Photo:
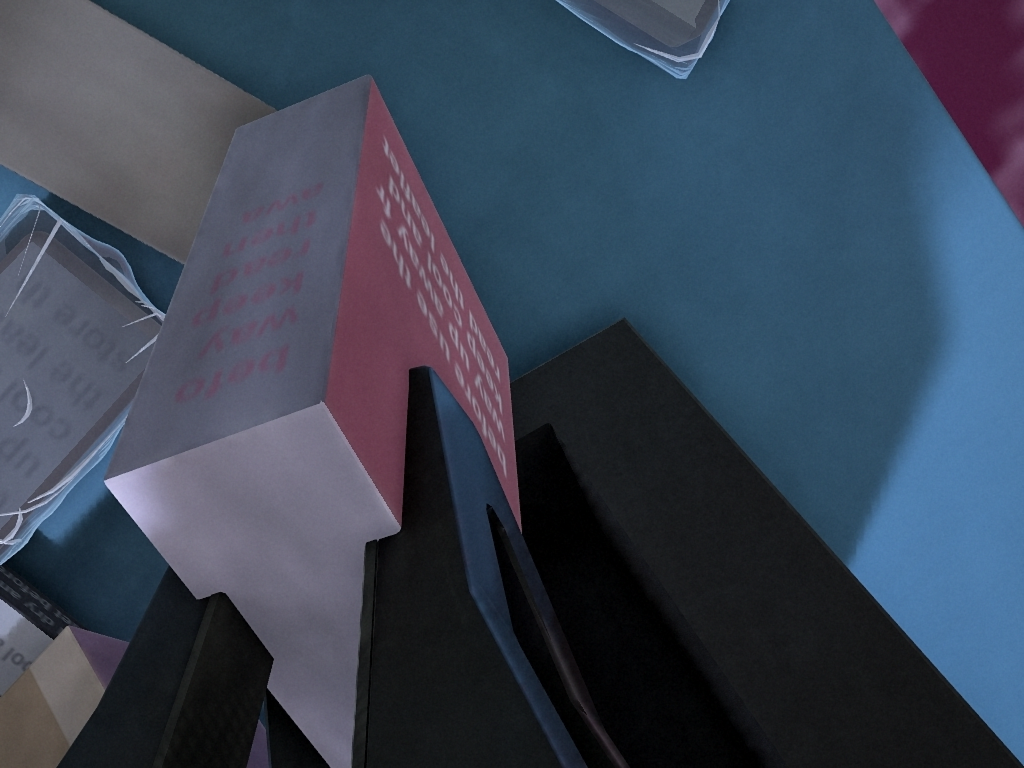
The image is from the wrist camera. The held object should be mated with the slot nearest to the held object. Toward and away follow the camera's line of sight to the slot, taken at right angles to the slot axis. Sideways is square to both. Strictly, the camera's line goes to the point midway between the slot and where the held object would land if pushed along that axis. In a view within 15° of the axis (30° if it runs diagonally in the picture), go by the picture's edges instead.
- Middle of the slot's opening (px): [581, 615]
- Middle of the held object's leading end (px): [450, 542]
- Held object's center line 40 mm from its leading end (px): [298, 283]
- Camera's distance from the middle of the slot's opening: 16.4 cm
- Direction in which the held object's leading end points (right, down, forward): [0.37, 0.75, 0.55]
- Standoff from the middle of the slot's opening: 27 mm
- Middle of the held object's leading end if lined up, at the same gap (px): [518, 498]
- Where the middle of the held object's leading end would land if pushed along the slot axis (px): [520, 655]
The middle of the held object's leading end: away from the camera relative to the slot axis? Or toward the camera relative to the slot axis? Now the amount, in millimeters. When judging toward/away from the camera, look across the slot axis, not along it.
0 mm
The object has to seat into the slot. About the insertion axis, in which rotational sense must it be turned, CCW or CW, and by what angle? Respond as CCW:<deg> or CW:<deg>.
CCW:17
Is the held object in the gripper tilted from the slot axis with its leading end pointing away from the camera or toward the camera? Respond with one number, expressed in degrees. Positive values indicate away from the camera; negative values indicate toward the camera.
-7
